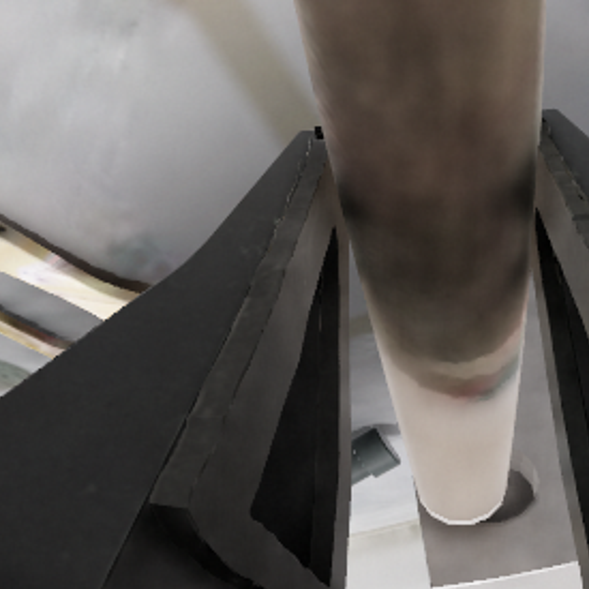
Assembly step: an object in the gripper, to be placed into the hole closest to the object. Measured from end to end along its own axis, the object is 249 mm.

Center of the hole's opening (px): (492, 483)
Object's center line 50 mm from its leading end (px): (452, 437)
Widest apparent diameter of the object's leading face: 88 px
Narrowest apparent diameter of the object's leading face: 75 px
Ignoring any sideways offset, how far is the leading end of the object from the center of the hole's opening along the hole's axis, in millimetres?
Can't tell exactly at this size: roughly 0 to 13 mm. A closer look would help.
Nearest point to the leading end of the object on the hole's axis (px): (492, 482)
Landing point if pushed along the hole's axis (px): (462, 487)
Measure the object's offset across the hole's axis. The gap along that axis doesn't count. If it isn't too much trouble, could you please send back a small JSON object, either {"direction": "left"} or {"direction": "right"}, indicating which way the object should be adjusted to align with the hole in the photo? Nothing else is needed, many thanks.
{"direction": "right"}
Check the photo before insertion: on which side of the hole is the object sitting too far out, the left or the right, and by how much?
The left, 8.9 mm
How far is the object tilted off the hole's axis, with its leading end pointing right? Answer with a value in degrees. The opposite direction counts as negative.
0
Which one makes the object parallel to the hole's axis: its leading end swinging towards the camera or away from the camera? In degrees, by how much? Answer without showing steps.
0°
